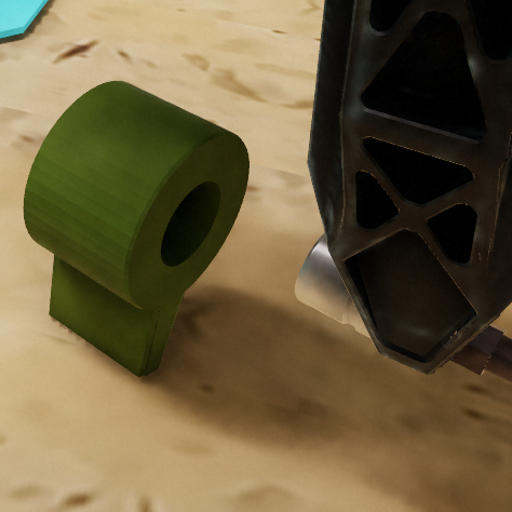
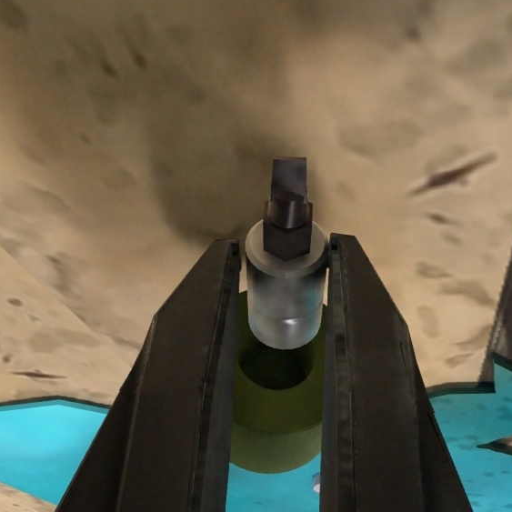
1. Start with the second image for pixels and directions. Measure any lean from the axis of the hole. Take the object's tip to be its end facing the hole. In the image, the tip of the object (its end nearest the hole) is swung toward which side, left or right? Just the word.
right
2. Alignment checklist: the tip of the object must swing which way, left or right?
left
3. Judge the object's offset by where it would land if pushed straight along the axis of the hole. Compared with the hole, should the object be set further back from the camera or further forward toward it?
Further back
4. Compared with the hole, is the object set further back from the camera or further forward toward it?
Further forward
